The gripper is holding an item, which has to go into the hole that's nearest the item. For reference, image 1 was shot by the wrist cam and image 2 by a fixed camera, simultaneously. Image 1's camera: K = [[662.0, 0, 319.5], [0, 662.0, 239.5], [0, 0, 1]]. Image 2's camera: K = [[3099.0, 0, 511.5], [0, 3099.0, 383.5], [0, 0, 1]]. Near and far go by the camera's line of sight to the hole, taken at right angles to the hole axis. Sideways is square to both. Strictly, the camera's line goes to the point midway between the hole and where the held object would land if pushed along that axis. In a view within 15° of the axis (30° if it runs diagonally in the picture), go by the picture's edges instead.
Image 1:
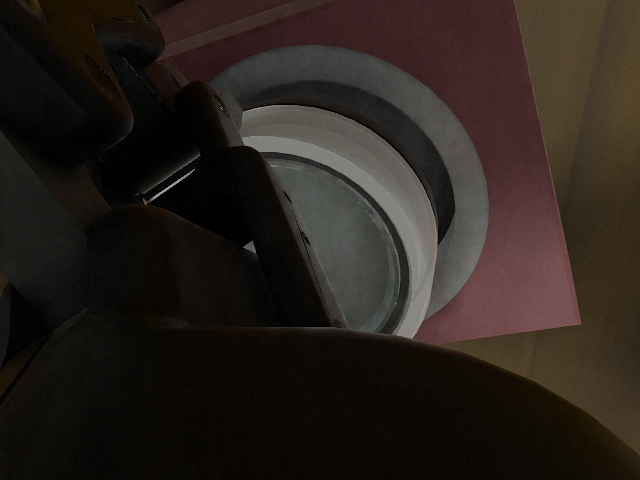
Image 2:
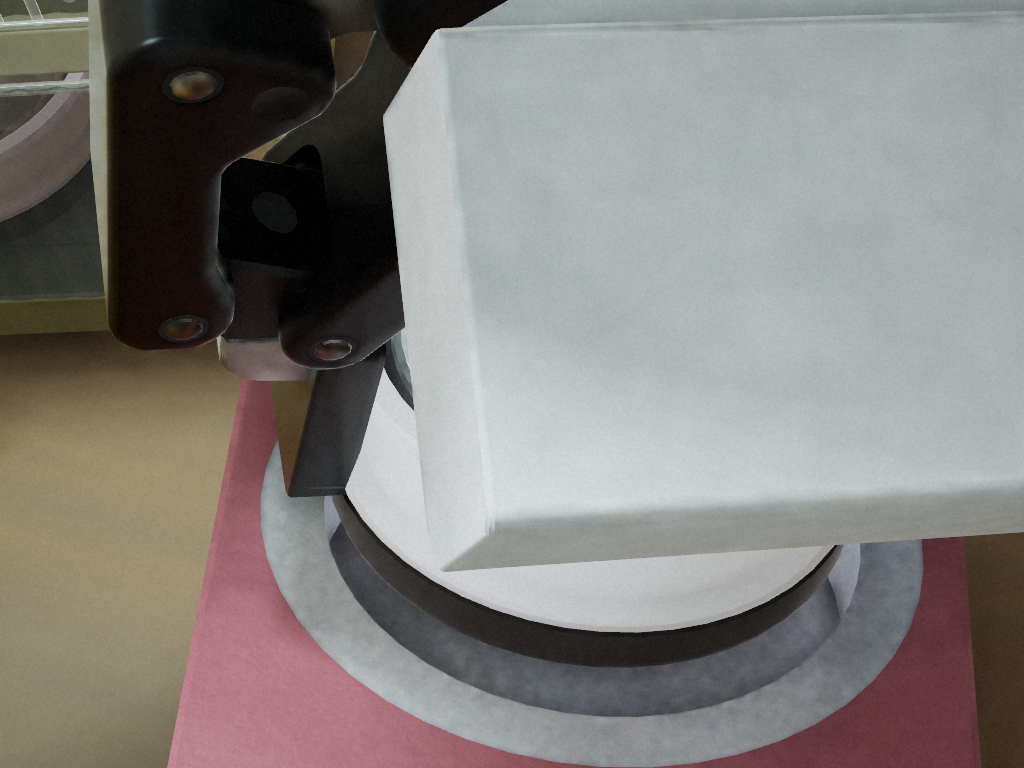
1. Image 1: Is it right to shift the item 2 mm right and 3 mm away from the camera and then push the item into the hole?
No. That move goes the wrong way. Shift the item 2 mm right and 3 mm towards the camera. Then slide it straight in.
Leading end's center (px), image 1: [307, 221]
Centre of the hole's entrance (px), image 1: [320, 210]
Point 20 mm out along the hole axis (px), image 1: [302, 246]
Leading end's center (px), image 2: [587, 483]
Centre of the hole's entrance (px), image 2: [593, 518]
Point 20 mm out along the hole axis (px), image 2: [609, 407]
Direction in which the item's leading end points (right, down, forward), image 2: [-0.10, 0.76, 0.65]
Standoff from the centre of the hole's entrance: 3 mm
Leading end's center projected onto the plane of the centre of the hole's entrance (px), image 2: [585, 499]
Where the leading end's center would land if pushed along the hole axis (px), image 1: [310, 216]
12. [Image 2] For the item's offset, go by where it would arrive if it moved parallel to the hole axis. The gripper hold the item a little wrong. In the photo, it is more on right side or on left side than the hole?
Left side
